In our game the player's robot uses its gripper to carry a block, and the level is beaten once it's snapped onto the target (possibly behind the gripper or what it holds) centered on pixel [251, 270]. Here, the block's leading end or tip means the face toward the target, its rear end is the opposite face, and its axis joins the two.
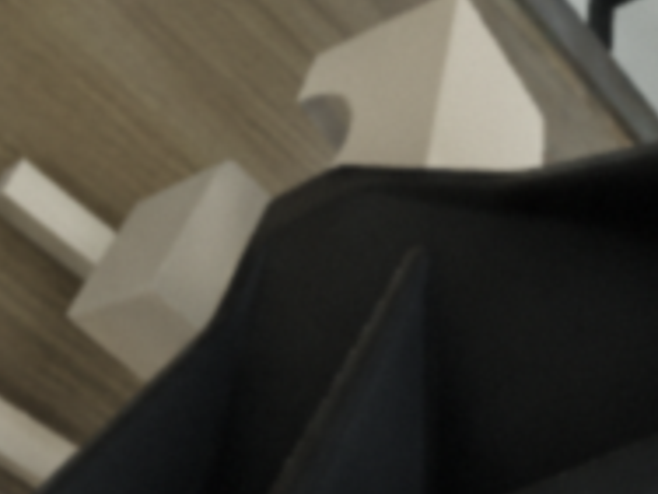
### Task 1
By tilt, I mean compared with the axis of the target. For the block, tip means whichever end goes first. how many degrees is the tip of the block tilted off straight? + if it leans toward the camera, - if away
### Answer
+12°
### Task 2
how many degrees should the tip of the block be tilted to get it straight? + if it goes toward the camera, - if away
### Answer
-12°
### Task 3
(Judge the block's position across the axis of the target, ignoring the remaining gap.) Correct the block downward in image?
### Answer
Yes
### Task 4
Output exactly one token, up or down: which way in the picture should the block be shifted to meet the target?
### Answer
down
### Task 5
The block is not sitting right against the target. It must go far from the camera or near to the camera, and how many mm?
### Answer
Far from the camera, by 2 mm.
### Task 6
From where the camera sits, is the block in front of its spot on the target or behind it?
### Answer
in front
